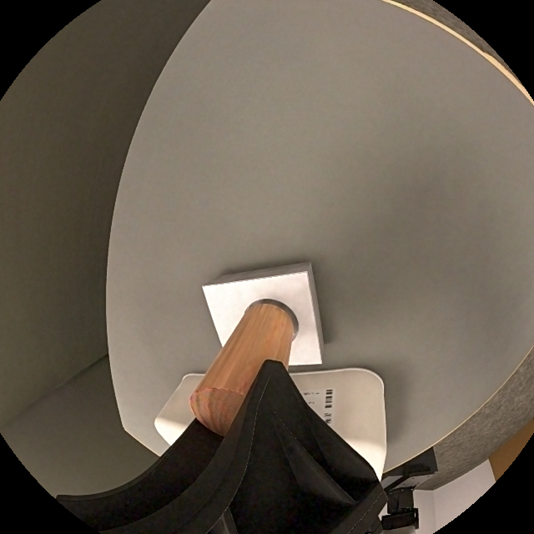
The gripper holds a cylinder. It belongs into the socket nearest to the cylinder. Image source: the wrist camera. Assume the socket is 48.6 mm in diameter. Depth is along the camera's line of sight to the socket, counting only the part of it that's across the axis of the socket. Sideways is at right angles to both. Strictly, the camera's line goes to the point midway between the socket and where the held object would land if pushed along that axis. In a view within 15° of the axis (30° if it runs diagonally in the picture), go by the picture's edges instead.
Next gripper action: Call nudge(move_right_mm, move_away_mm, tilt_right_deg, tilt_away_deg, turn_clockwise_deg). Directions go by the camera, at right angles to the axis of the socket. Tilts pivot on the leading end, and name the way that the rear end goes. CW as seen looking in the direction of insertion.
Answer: nudge(1.1, 0.0, -4, 4, 0)
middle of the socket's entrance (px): [270, 324]
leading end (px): [267, 327]
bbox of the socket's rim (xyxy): [243, 298, 298, 348]
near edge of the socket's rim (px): [282, 302]
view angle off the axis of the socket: 34°
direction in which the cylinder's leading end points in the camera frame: [0.18, -0.24, 0.95]
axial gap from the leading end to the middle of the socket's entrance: 5.7 mm
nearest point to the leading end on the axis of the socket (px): [268, 328]
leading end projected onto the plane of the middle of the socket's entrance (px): [268, 324]
